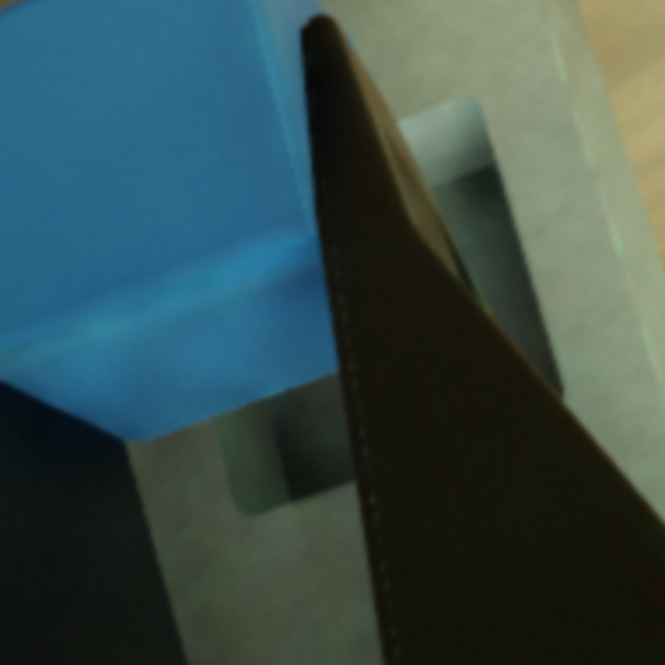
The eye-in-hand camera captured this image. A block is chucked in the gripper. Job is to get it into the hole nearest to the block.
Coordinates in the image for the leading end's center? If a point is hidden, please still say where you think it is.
[245, 242]
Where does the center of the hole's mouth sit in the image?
[357, 304]
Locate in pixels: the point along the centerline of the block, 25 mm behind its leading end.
[121, 146]
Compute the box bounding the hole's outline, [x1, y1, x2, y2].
[170, 90, 569, 522]
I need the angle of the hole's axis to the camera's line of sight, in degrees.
28.3°
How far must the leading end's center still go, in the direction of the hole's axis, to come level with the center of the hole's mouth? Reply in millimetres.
29 mm
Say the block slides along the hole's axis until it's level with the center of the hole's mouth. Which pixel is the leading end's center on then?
[362, 336]
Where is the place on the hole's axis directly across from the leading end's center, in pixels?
[240, 207]
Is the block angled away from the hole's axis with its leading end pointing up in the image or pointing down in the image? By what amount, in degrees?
Up, 1.2°
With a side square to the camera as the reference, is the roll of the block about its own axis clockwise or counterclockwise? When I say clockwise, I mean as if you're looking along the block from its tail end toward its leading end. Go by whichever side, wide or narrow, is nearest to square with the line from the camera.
Clockwise
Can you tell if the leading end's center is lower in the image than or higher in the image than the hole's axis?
Lower
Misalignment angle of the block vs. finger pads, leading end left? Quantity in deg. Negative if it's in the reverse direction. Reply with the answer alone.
+0.3
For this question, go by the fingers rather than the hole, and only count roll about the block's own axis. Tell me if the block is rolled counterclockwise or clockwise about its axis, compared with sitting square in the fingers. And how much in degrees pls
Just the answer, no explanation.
Counterclockwise, 1.0°
